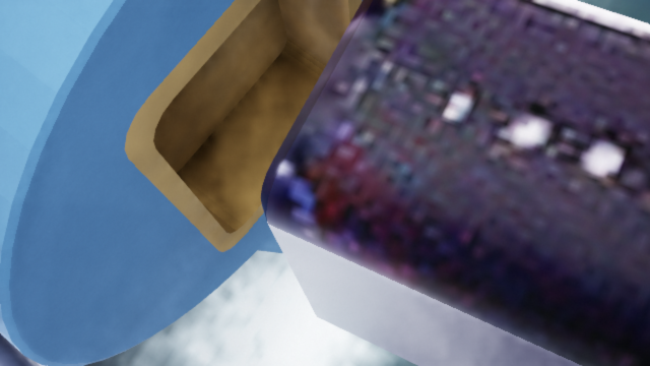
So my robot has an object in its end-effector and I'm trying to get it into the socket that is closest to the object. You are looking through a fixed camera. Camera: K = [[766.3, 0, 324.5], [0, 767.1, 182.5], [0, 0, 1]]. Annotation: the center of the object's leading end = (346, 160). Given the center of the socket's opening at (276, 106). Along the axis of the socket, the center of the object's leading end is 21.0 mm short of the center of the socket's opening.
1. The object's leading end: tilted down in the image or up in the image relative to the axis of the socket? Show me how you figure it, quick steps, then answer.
Leading end at (346, 160)
50 mm back along its center line: (611, 269)
If it were straight, that would be at (577, 327)
The difference has a component of 66.3 px up in the image
At about 5.91 px/mm, that's 66.3 / 5.91 = 11.2 mm
Its tail end leans asin(11.2 / 50) = 13° that way, so its leading end points down in the image
Answer: Down
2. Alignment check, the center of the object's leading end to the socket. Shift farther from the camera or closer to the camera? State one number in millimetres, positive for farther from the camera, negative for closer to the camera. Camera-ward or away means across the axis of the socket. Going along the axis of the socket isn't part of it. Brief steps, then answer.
Leading end at (346, 160), socket at (276, 106)
Gap along the axis ≈ 21.0 mm
Pushed straight in, it lands at (260, 97)
Its miss has a component of 17.6 px closer to the camera
Scale that way ≈ 1.79 px/mm
Offset = 17.6 / 1.79 = 9.8 mm
Answer: 9.8
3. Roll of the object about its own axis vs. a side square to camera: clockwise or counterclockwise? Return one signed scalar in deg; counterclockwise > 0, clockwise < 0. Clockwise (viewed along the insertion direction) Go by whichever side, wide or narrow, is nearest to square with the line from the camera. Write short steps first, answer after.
Across its leading end, its midline runs from (287, 270) to (399, 59)
Square to the camera, that would run from (298, 276) to (394, 42)
So it's rolled about 21° clockwise
Answer: -21
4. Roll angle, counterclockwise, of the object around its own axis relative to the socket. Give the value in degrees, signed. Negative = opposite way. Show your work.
Across its leading end, its midline runs from (287, 270) to (399, 59)
Matched to the socket, that would run from (289, 273) to (399, 55)
So it's rolled about 4° clockwise
Answer: -4
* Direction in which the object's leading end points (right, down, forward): [-0.89, -0.38, 0.27]
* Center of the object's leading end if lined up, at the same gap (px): (357, 164)
